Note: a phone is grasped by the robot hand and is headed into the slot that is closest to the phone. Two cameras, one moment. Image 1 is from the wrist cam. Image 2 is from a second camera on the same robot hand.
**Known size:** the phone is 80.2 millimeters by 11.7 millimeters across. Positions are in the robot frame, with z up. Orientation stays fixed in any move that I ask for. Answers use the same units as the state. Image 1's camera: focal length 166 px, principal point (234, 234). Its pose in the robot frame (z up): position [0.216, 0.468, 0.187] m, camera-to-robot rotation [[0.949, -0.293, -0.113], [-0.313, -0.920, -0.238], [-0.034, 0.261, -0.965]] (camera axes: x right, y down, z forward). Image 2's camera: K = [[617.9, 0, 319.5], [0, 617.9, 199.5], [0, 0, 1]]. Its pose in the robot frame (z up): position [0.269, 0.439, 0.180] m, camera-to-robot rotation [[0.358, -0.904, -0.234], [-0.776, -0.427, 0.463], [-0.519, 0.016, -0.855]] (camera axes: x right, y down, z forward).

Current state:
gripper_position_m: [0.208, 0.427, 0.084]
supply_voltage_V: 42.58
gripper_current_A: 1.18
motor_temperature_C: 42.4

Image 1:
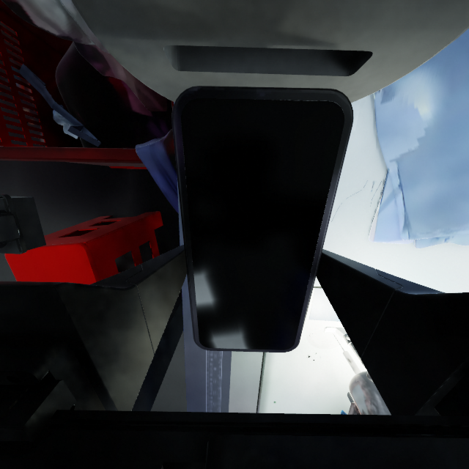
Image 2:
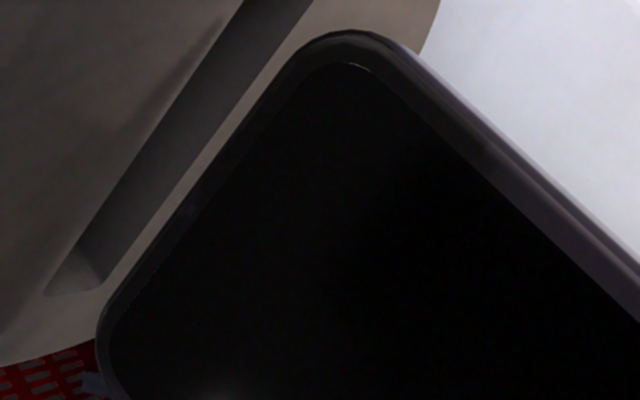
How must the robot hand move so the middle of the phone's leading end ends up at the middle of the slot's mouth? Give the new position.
[0.212, 0.437, 0.082]
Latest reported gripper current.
1.18 A
